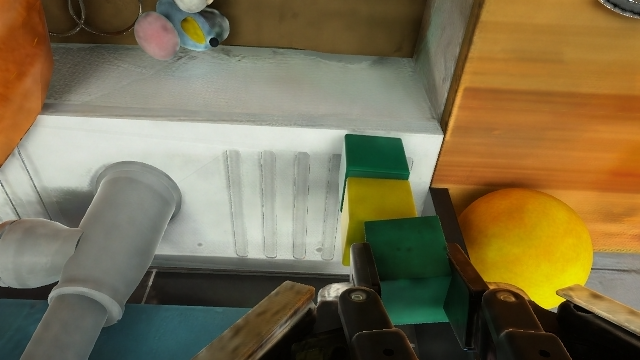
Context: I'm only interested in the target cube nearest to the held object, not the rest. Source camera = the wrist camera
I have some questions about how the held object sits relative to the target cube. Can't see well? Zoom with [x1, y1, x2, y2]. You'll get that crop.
[280, 140, 500, 360]
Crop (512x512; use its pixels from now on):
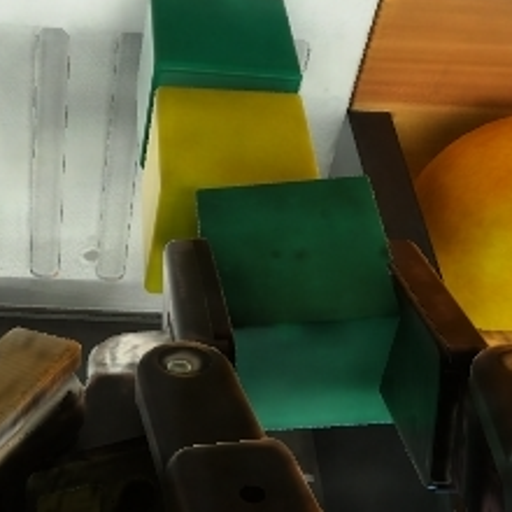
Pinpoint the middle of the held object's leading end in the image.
(281,237)
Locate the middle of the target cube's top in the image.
(230,251)
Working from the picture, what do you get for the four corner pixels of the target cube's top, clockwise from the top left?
(161,191), (325,200), (293,304), (144,297)
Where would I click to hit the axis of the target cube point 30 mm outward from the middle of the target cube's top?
(248,394)
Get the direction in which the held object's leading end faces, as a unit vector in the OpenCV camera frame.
[0.01, -0.65, 0.76]
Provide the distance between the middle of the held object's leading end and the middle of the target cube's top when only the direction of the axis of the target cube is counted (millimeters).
1.7
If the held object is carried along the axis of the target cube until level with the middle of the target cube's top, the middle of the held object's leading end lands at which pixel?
(280,230)
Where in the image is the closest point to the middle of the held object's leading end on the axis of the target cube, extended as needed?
(231,258)
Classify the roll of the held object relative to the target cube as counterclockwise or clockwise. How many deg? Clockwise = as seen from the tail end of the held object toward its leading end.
11° counterclockwise
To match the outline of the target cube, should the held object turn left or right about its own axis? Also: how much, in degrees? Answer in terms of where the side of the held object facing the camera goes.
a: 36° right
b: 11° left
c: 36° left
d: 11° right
d
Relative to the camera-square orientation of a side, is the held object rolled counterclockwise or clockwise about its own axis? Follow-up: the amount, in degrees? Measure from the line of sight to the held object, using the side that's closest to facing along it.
6° clockwise
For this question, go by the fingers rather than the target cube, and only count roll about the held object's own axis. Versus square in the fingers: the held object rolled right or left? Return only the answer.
left
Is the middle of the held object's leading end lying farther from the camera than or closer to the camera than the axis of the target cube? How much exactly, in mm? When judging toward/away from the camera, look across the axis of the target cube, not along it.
3.9 mm closer
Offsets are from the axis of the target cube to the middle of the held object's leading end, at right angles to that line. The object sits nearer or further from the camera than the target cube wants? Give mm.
Nearer, 3.9 mm.
